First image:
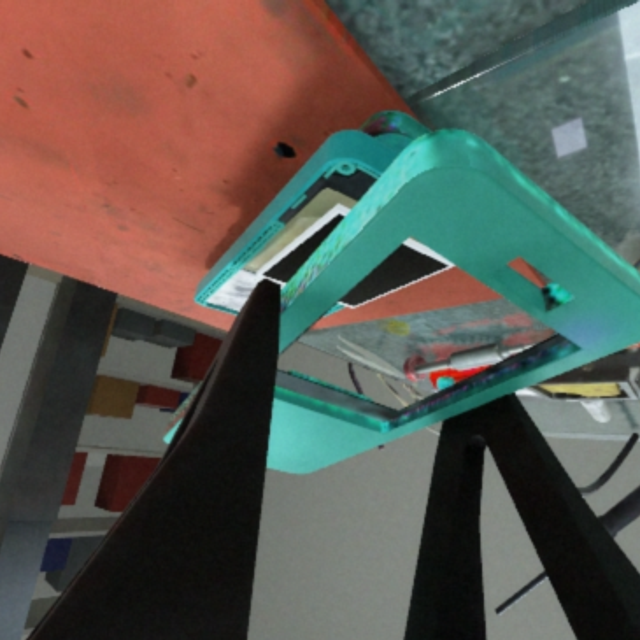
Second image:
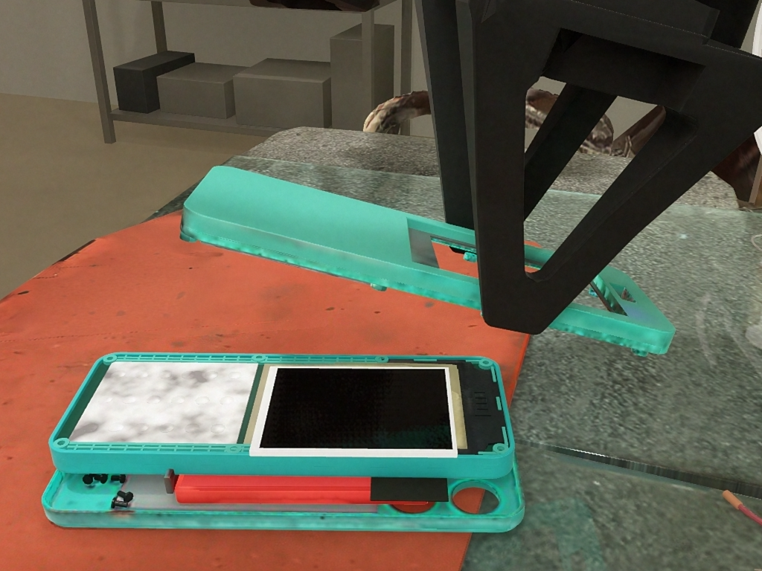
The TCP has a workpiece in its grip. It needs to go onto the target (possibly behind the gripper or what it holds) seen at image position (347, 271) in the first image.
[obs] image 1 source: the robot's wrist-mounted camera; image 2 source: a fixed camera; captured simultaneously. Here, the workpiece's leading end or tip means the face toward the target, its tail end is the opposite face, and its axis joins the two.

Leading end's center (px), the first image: [328, 373]
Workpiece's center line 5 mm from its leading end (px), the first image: [326, 392]
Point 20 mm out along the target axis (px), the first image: [339, 332]
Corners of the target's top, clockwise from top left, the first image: [254, 276], [336, 208], [457, 266], [353, 309]
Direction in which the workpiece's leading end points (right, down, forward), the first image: [0.06, -0.85, 0.52]
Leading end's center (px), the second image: [415, 270]
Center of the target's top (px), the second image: [356, 405]
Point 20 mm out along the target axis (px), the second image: [355, 344]
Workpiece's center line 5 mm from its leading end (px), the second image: [421, 253]
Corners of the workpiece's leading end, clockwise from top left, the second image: [213, 192], [596, 290], [651, 361], [176, 243]
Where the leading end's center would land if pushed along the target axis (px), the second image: [413, 384]
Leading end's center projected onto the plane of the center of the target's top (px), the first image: [345, 240]

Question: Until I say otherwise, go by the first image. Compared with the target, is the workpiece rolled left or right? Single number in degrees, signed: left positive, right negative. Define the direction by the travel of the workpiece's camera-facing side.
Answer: 1.2

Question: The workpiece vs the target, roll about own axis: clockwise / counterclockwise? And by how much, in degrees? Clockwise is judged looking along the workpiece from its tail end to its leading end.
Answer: Counterclockwise, 1.2°

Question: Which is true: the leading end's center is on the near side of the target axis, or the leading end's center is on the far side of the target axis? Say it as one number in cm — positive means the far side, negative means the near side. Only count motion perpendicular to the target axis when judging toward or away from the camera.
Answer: -1.93

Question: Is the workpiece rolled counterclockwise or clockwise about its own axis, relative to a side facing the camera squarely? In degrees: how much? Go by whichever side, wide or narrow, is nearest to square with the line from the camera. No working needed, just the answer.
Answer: Clockwise, 28.0°

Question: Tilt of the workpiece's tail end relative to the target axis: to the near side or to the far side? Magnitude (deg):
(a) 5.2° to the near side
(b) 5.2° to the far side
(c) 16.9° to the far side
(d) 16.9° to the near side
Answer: d

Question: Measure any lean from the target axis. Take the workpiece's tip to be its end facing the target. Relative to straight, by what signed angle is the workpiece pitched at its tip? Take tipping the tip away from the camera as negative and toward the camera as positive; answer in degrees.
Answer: -16.9°

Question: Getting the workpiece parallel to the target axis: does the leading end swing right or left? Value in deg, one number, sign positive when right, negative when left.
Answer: 0.8

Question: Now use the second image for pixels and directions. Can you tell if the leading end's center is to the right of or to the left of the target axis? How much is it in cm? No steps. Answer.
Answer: Right, 1.61 cm
